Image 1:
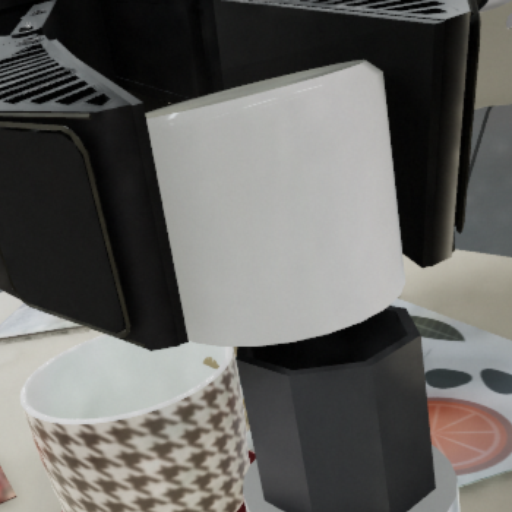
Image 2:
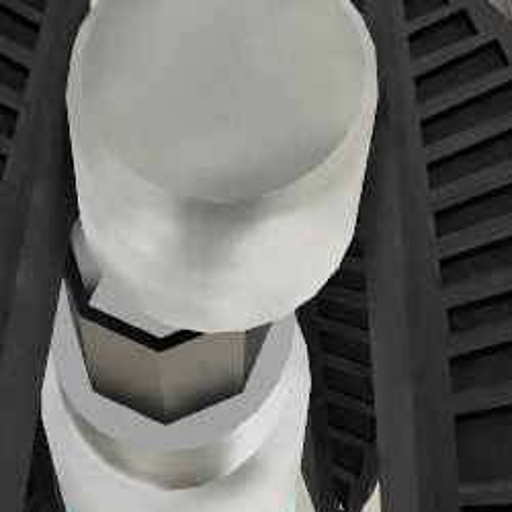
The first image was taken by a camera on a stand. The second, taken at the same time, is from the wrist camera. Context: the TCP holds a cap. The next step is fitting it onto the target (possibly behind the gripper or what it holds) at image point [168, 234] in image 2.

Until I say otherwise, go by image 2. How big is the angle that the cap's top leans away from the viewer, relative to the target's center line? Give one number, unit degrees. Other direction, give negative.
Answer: 1.0
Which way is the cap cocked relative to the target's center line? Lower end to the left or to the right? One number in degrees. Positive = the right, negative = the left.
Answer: -0.9
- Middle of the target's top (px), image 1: [321, 333]
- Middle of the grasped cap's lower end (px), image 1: [278, 294]
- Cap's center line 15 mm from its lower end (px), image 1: [258, 181]
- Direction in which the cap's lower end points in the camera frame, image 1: [0.24, 0.91, 0.33]
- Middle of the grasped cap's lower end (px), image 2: [220, 189]
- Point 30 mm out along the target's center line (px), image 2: [160, 101]
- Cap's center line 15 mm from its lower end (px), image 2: [222, 120]
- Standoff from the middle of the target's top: 7.8 mm
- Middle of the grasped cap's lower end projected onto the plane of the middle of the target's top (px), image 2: [220, 220]
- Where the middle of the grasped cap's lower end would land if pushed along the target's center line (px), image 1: [288, 349]
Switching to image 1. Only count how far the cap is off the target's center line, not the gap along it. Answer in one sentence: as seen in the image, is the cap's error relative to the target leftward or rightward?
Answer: Its error is leftward.
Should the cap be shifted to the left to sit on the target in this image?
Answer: No
